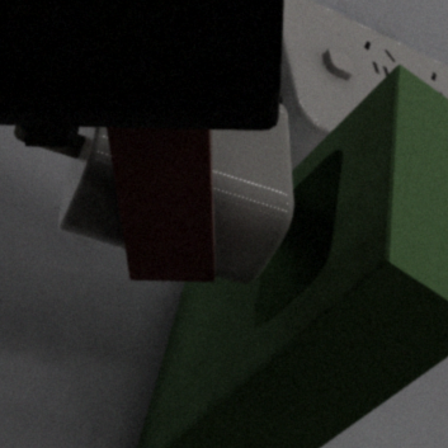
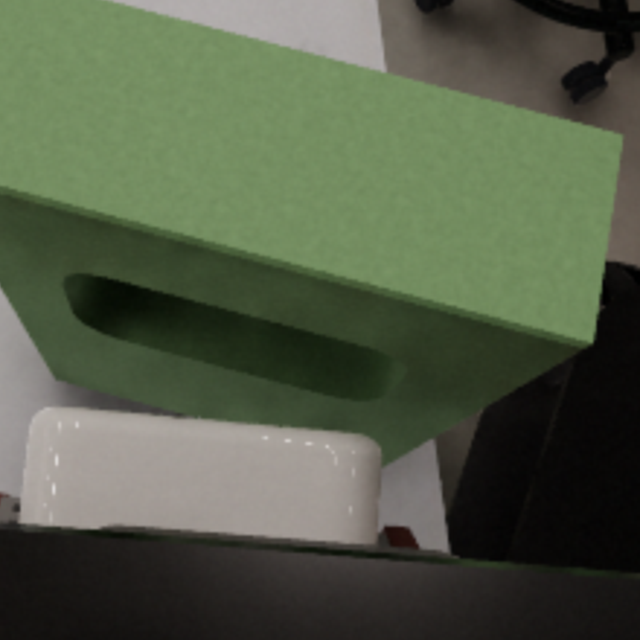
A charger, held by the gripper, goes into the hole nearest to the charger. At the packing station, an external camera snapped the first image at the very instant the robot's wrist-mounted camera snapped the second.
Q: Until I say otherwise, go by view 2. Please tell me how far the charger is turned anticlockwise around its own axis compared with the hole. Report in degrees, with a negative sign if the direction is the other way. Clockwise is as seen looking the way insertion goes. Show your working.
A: Across its leading end, its midline runs from (46, 405) to (374, 435)
Matched to the hole, that would run from (44, 405) to (373, 435)
So it's rolled about 2° anticlockwise
Answer: 2
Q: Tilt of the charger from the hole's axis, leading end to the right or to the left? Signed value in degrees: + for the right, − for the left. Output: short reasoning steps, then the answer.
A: Leading end at (209, 420)
10 mm back along its center line: (202, 491)
If it were straight, that would be at (190, 489)
The difference has a component of 12.5 px to the right
At about 7.18 px/mm, that's 12.5 / 7.18 = 1.7 mm
Its tail end leans asin(1.7 / 10) = 10° that way, so its leading end points to the left
Answer: -10
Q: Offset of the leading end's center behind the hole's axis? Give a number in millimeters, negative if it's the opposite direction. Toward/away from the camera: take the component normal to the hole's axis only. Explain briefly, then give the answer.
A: View 2: leading end at (209, 420), hole at (230, 343)
View 1: leading end at (270, 193), hole at (298, 234)
Let g be the gap along the axis, d the offset away from view 2's camera, and s the offset to the right in view 2
s ≈ 0.1 mm
In view 2 it looks 11.3 mm out along the axis: 0.96 g + 0.27 d = 11.3
In view 1 it looks -4.9 mm across the axis (down is positive): 0.78 d + 0.62 s = -4.9
Solving: g = 13.6 mm, d = -6.4 mm
Answer: -6.4
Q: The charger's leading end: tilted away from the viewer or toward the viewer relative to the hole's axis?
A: Toward
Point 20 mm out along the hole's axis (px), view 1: (235, 193)
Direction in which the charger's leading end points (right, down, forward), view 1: [0.92, 0.30, 0.27]
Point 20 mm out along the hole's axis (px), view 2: (195, 470)
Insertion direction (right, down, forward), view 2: [0.25, -0.92, 0.29]
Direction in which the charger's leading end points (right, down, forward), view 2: [0.09, -0.99, 0.11]
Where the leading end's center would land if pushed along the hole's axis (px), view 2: (233, 332)
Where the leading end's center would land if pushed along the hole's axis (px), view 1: (313, 221)
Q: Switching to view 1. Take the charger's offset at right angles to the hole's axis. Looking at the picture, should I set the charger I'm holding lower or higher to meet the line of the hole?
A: lower
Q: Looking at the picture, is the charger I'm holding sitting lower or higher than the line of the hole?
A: higher
